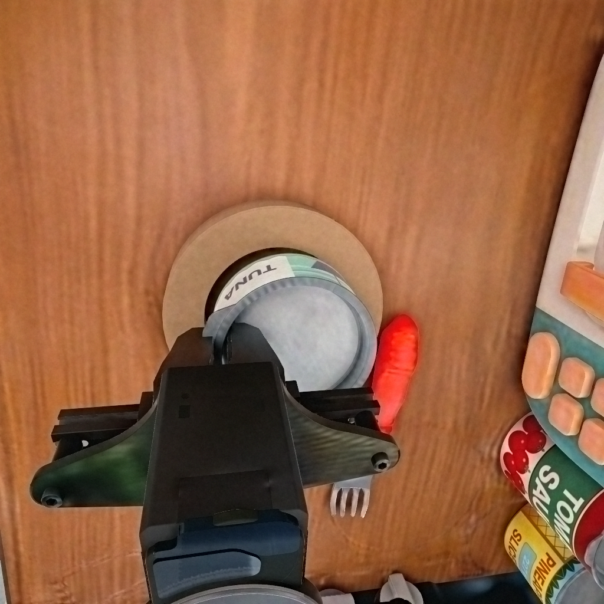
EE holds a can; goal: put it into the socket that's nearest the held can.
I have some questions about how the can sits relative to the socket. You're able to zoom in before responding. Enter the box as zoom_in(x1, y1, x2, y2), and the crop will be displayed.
zoom_in(90, 140, 390, 440)
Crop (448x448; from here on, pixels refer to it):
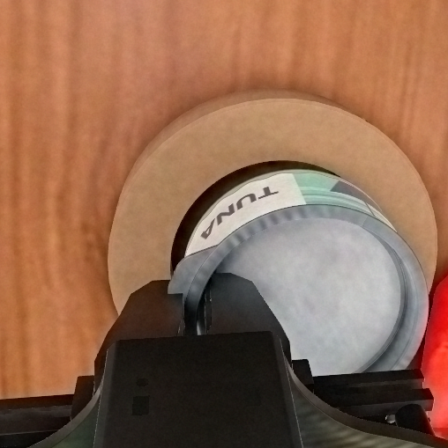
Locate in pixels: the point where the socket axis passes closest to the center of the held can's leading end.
(284, 277)
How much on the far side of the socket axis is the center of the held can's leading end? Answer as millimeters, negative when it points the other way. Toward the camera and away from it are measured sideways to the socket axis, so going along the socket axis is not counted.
-1.7
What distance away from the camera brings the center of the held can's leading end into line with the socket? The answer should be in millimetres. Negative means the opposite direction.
1.7
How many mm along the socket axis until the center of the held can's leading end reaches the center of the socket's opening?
9.9 mm
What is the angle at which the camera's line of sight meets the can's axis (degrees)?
27
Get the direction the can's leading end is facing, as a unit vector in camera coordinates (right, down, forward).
[-0.19, -0.40, 0.90]
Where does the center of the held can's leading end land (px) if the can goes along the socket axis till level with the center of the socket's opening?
(286, 257)
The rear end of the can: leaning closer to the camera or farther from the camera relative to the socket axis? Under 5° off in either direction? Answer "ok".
ok
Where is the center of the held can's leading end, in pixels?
(291, 269)
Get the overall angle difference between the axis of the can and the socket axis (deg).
4
